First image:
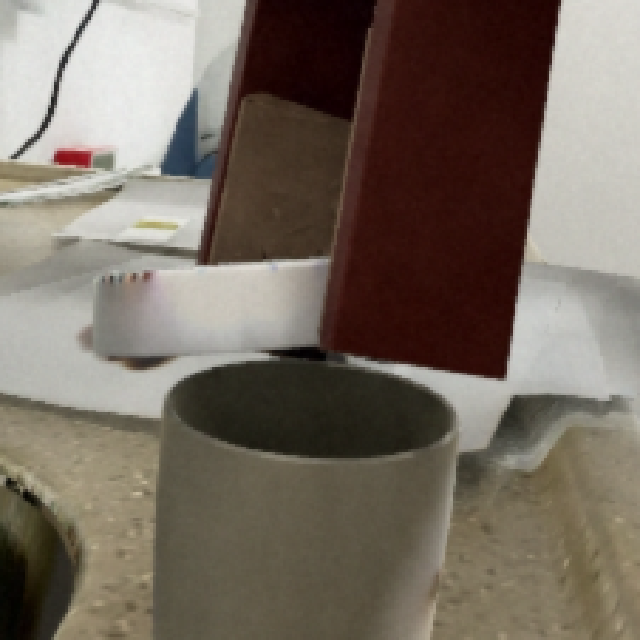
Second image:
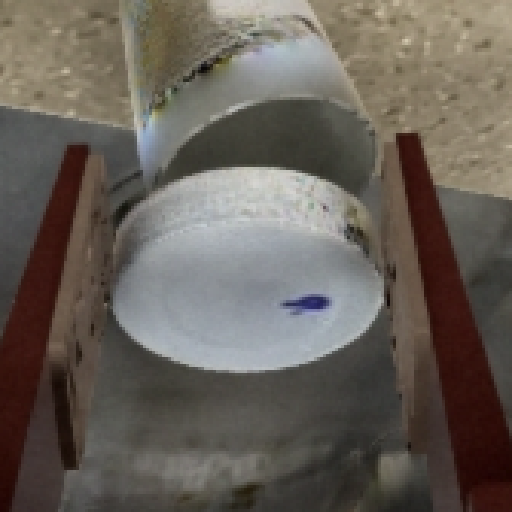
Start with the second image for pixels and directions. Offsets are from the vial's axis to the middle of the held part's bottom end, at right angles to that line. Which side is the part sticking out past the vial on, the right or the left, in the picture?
left

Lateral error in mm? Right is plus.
-6.4 mm

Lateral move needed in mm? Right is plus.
6.4 mm

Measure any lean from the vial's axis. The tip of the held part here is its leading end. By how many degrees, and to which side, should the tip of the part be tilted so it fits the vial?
14° to the left

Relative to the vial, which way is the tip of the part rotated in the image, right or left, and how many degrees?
Right, 14 degrees

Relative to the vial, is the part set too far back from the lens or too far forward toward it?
Too far back from the lens, 5.3 mm.

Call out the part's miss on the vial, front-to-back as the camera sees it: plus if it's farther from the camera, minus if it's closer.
+5.3 mm

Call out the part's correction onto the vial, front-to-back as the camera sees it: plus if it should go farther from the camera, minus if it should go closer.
-5.3 mm
